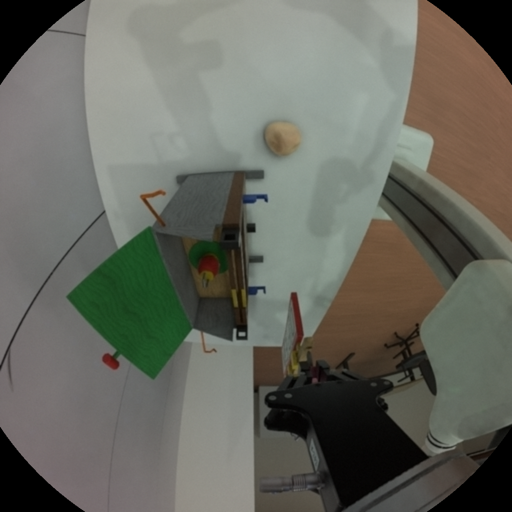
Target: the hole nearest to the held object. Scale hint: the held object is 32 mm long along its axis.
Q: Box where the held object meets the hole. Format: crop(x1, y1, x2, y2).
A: crop(250, 320, 350, 420)
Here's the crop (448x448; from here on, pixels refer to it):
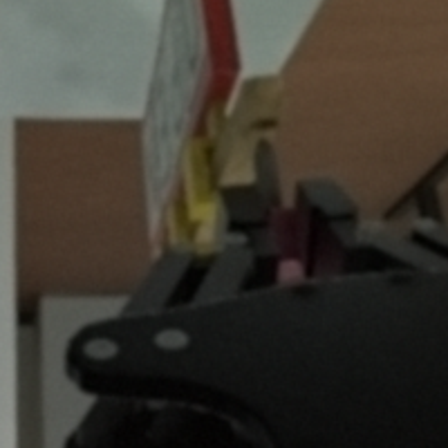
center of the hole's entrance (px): (262, 124)
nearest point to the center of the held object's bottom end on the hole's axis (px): (263, 134)
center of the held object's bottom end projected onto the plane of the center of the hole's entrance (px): (260, 128)
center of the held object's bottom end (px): (262, 138)
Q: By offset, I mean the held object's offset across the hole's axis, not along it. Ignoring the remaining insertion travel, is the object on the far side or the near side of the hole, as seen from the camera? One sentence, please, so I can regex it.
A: It is on the far side.
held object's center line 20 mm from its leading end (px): (272, 221)
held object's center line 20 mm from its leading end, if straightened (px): (274, 221)
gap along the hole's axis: 2.5 mm
